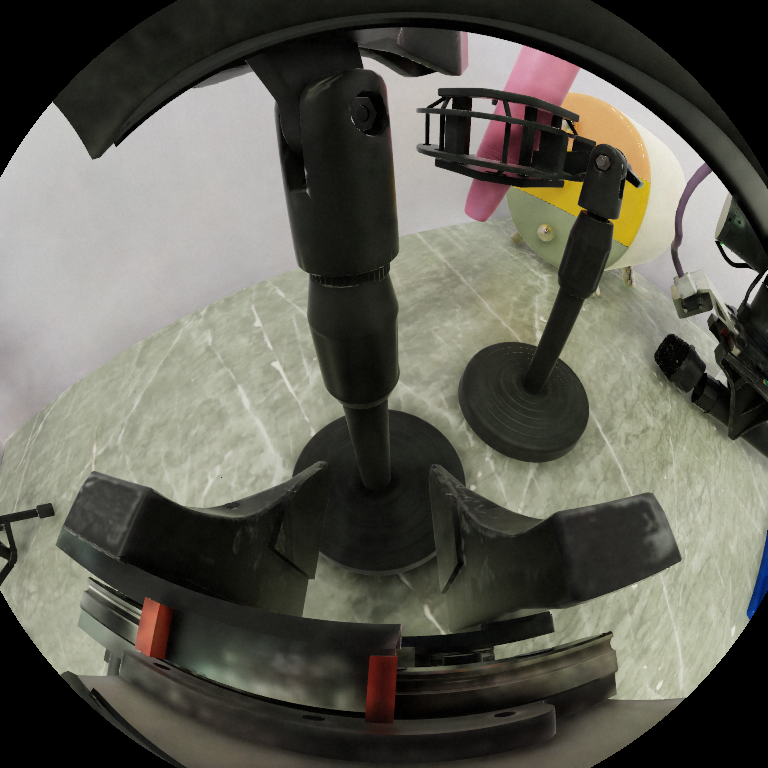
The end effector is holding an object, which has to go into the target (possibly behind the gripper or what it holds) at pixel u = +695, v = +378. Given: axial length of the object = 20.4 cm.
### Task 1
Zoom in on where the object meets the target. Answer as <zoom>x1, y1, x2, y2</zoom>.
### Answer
<zoom>650, 350, 750, 450</zoom>
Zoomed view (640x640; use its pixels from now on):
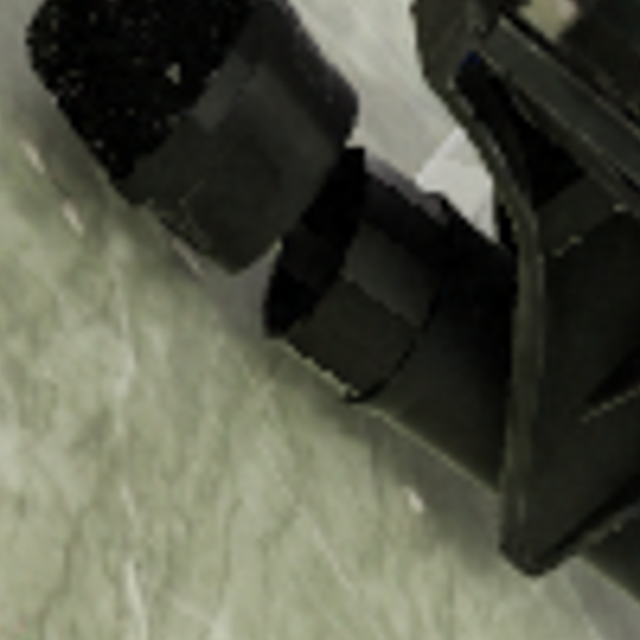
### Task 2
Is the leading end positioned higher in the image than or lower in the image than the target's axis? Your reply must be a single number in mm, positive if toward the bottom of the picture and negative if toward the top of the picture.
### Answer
4.3
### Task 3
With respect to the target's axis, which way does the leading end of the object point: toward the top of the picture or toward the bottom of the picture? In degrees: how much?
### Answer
12° down
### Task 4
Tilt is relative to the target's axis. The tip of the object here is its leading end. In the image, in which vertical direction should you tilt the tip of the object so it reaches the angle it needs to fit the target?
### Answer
Up
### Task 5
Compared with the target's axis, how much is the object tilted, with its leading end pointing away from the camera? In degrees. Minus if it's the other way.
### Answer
-8
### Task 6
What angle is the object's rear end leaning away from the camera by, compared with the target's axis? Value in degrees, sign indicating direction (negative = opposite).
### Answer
8
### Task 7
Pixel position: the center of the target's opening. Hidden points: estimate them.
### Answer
(291, 183)
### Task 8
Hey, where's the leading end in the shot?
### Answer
(313, 241)
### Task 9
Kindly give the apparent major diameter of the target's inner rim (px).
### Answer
220
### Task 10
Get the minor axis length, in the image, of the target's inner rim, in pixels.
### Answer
47
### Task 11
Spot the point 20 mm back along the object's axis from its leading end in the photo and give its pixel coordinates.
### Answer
(391, 295)
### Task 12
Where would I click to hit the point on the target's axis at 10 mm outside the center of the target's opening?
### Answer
(327, 222)
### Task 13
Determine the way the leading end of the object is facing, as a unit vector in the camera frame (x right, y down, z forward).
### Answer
[-0.72, -0.45, 0.53]
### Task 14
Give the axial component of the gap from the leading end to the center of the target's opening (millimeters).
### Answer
9.9
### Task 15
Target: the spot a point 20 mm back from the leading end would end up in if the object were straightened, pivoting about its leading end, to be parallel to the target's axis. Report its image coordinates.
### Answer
(382, 319)
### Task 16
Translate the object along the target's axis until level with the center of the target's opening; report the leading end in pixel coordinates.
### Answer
(278, 203)
